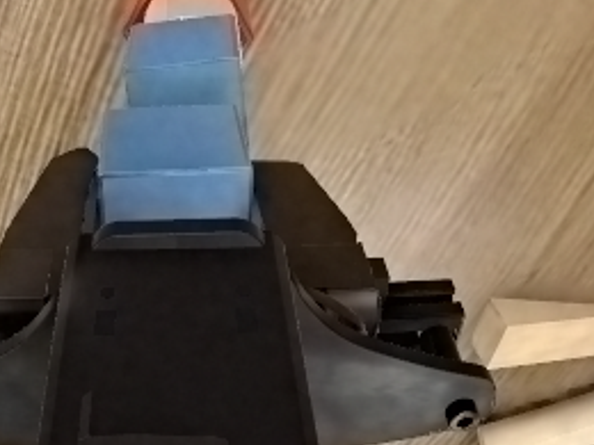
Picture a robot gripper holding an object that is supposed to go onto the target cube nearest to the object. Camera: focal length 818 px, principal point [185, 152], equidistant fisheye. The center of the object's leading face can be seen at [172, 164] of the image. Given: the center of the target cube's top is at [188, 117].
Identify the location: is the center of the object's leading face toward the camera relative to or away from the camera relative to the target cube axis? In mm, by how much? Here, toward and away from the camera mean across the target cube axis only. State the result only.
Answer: away, 2.0 mm

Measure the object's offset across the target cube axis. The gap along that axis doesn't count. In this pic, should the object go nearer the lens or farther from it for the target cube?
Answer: Nearer

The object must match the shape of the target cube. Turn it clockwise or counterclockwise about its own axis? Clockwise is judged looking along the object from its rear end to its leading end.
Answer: counterclockwise

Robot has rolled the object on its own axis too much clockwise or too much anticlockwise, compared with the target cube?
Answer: clockwise

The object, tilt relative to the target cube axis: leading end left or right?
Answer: left
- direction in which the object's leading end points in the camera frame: [-0.05, -0.48, 0.87]
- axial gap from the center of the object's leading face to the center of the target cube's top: 18.5 mm
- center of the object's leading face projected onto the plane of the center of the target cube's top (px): [173, 124]
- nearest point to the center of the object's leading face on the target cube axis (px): [188, 157]
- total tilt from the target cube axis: 4 degrees
